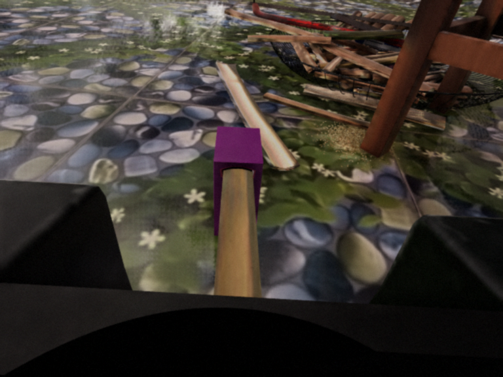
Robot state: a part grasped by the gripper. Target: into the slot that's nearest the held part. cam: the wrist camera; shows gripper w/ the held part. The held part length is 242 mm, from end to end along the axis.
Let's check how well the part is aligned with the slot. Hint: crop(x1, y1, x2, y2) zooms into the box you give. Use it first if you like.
crop(200, 130, 320, 250)
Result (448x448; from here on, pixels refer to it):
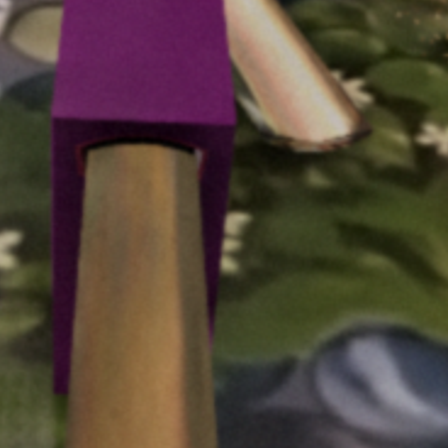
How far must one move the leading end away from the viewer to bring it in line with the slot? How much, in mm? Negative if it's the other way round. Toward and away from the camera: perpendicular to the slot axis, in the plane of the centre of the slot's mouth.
3
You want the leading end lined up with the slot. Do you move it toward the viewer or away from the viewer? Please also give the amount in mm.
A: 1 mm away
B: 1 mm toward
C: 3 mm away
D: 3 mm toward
C
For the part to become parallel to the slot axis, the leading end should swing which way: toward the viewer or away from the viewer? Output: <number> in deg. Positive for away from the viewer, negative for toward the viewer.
-5
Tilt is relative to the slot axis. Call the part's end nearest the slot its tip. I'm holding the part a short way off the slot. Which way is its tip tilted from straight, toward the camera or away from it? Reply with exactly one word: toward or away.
away
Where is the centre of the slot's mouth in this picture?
(141, 156)
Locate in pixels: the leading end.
(142, 158)
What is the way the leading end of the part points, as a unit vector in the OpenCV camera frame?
[-0.03, -0.56, 0.83]
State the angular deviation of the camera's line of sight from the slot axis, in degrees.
36
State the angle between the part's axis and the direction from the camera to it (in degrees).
31
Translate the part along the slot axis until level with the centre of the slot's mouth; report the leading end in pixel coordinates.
(142, 145)
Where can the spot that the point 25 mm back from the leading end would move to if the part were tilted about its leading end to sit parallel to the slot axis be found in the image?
(141, 237)
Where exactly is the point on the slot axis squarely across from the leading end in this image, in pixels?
(141, 169)
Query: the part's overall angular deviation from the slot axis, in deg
5
